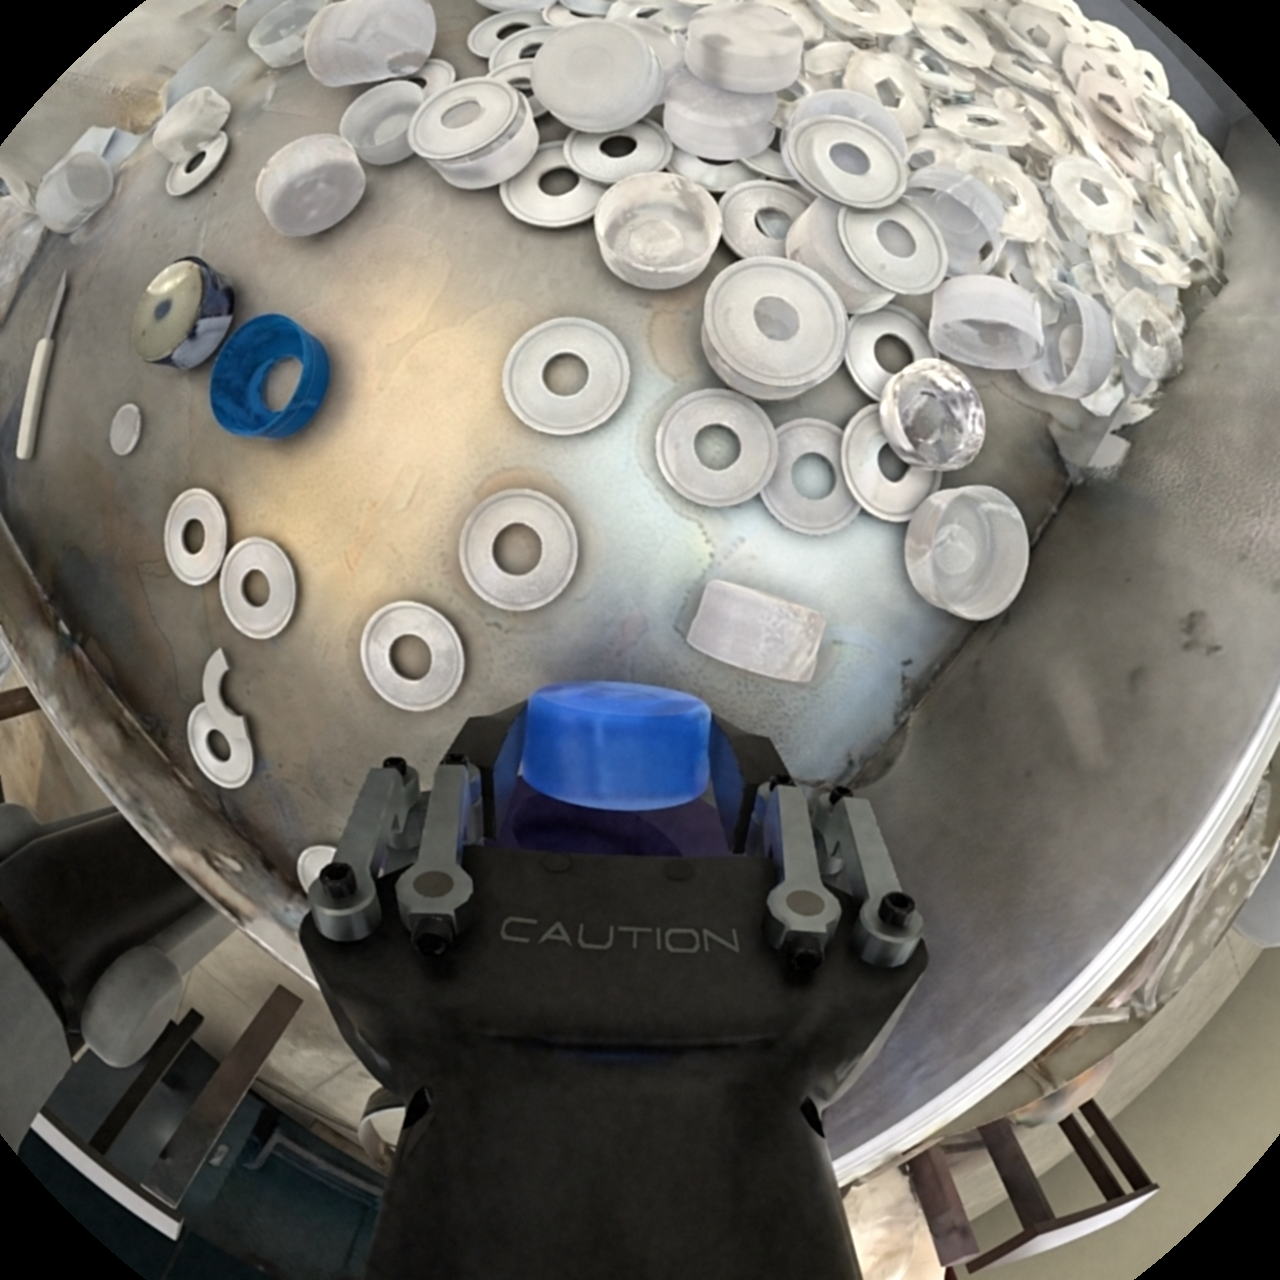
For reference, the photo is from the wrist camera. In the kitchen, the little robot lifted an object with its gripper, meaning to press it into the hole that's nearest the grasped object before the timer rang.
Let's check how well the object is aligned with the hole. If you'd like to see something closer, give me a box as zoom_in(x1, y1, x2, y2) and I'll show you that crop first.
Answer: zoom_in(400, 710, 710, 1020)
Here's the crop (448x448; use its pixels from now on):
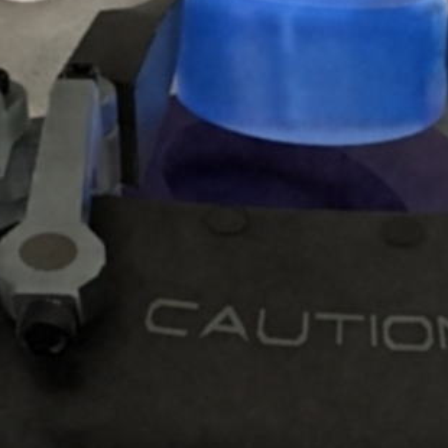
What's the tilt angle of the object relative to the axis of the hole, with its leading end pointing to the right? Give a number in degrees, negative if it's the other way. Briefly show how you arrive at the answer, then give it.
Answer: Leading end at [310, 93]
10 mm back along its center line: [313, 49]
If it were straight, that would be at [326, 53]
The difference has a component of 13.3 px to the left
At about 4.7 px/mm, that's 13.3 / 4.7 = 2.8 mm
Its rear end leans asin(2.8 / 10) = 16° that way, so its leading end points to the right
So: 16
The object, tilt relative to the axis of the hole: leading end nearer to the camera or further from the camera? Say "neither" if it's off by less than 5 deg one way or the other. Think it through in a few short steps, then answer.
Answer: Leading end at [310, 93]
10 mm back along its center line: [313, 49]
If it were straight, that would be at [326, 53]
The difference has a component of 0.9 px further from the camera
At about 1.63 px/mm, that's 0.9 / 1.63 = 0.6 mm
Its rear end leans asin(0.6 / 10) = 3° that way, so its leading end points nearer to the camera
So: neither
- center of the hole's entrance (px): [290, 191]
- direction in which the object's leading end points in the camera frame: [-0.08, 0.99, 0.09]
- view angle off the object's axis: 71 deg
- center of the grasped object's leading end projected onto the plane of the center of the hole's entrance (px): [275, 180]
